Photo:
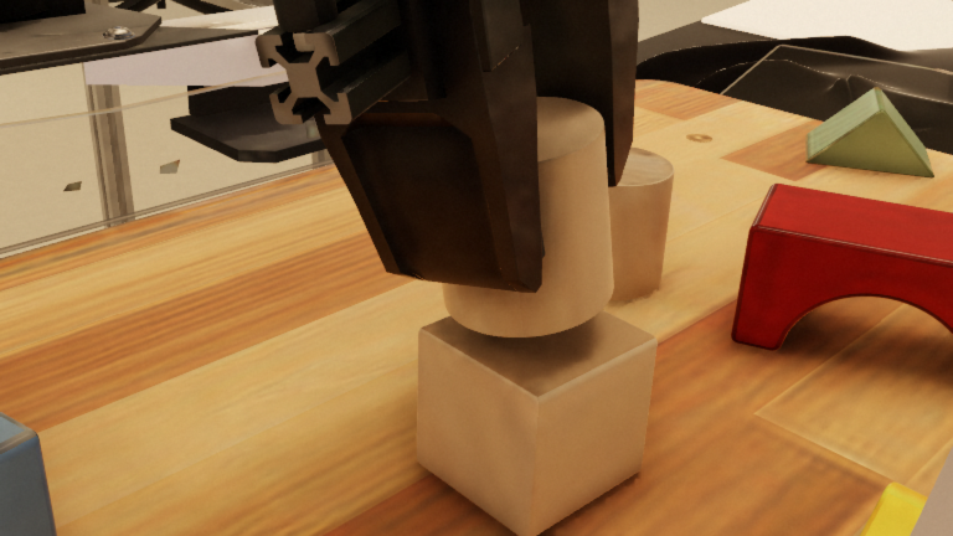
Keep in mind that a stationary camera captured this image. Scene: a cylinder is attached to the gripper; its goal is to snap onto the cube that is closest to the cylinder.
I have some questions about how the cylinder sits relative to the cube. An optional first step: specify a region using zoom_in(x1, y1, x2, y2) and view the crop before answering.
zoom_in(310, 120, 720, 530)
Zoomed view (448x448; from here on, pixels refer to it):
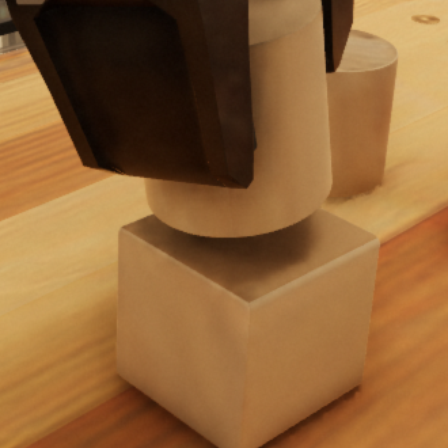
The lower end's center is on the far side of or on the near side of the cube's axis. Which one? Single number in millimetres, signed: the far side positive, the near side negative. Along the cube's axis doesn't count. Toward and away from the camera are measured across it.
1.8
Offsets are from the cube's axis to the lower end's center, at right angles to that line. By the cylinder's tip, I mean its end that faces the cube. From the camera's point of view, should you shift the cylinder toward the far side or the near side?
The near side
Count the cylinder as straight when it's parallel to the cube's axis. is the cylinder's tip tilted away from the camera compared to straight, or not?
yes
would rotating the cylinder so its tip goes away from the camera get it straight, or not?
no
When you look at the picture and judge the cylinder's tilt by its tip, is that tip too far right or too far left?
The tip is too far right.
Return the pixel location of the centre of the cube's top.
(249,230)
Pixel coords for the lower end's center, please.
(238,187)
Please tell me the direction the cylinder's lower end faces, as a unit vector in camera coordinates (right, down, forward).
[0.12, 0.87, 0.49]
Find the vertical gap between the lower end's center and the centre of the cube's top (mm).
6.5 mm
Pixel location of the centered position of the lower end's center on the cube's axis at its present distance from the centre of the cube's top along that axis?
(251,193)
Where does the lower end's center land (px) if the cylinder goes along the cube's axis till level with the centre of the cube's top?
(236,223)
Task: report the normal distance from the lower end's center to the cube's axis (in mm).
2.7 mm
